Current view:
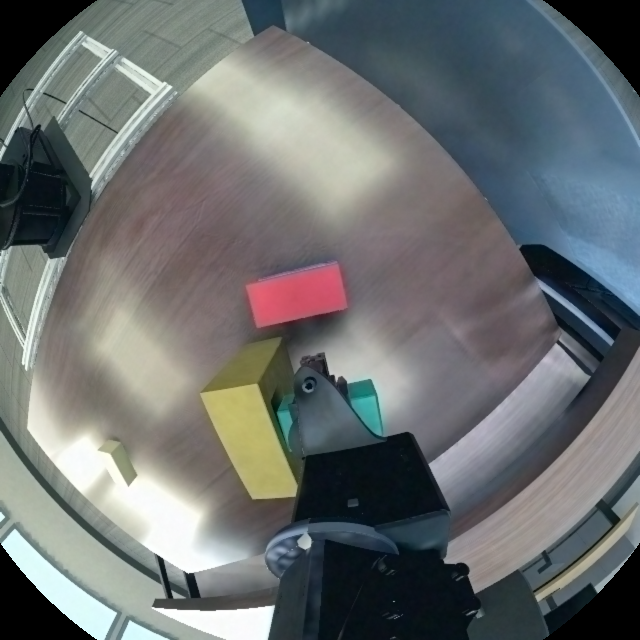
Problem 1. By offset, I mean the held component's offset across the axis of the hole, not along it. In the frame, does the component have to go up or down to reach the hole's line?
It has to go up in the frame.
